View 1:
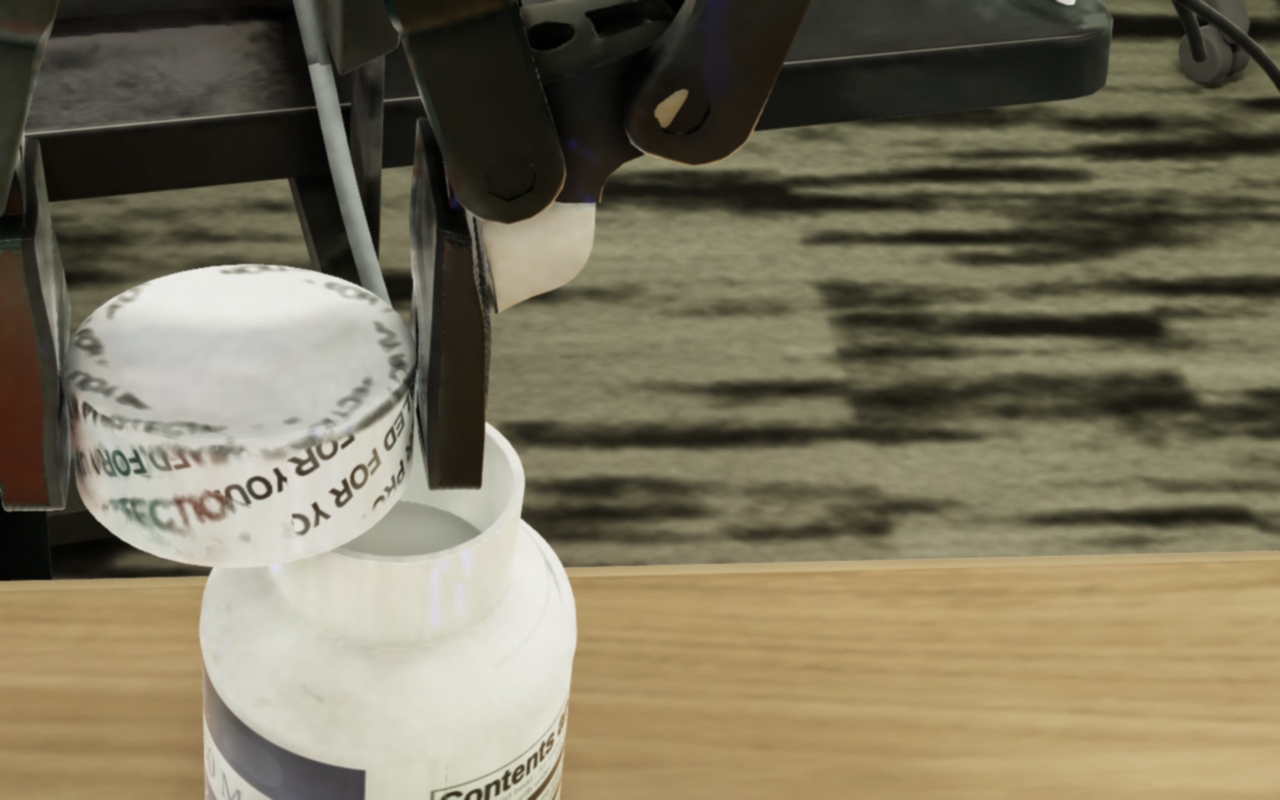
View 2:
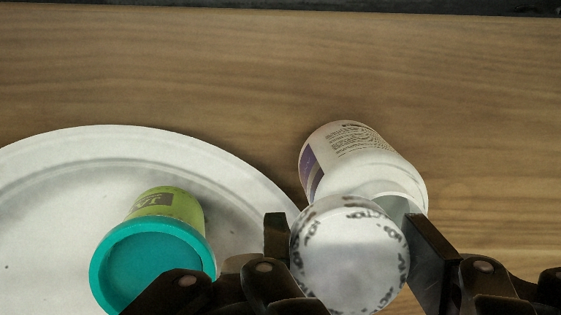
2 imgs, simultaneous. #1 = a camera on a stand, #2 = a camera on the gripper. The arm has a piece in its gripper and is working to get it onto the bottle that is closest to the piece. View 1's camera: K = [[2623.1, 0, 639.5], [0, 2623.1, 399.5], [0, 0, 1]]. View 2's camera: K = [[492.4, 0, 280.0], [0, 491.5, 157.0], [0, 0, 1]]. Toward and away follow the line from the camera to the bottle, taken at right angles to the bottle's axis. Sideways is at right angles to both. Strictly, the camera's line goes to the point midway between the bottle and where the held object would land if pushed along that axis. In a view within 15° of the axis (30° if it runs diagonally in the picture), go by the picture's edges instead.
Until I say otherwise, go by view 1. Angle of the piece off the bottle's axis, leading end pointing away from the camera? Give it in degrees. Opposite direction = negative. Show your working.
Leading end at (246, 475)
10 mm back along its center line: (243, 402)
If it were straight, that would be at (245, 407)
The difference has a component of 4.4 px further from the camera
At about 5.5 px/mm, that's 4.4 / 5.5 = 0.8 mm
Its back end leans asin(0.8 / 10) = 5° that way, so its leading end points nearer to the camera
Answer: -5
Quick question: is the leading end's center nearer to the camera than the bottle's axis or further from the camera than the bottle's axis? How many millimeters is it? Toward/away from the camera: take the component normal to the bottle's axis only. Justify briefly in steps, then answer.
View 1: leading end at (246, 475), bottle at (395, 476)
View 2: leading end at (340, 244), bottle at (387, 231)
Let g be the gap along the axis, d the offset away from view 1's camera, and s the offset to the right in view 1
s ≈ -17.3 mm
In view 1 it looks -0.4 mm out along the axis: 0.77 g + 0.64 d + 0.02 s = -0.4
In view 2 it looks -4.8 mm out along the axis: 0.51 g - 0.68 d + 0.52 s = -4.8
Solving: g = 3.1 mm, d = -3.8 mm
Answer: Nearer, 3.8 mm
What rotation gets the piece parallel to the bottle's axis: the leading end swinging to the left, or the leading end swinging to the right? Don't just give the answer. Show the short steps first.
Leading end at (246, 475)
10 mm back along its center line: (243, 402)
If it were straight, that would be at (245, 407)
The difference has a component of 2.6 px to the left
At about 8.95 px/mm, that's 2.6 / 8.95 = 0.3 mm
Its back end leans asin(0.3 / 10) = 2° that way, so its leading end points to the right
Answer: Left
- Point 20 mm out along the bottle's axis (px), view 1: (400, 340)
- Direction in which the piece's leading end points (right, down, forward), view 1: [-0.05, 0.83, 0.55]
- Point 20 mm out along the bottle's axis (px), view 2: (405, 259)
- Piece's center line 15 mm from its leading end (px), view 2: (349, 262)
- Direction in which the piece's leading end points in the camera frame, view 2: [-0.06, -0.22, 0.97]
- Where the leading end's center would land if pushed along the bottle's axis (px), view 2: (338, 240)
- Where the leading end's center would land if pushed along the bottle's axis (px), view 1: (246, 495)
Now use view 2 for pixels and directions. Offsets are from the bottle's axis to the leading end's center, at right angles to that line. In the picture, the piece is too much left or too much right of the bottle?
Too much left
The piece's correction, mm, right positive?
16.6 mm
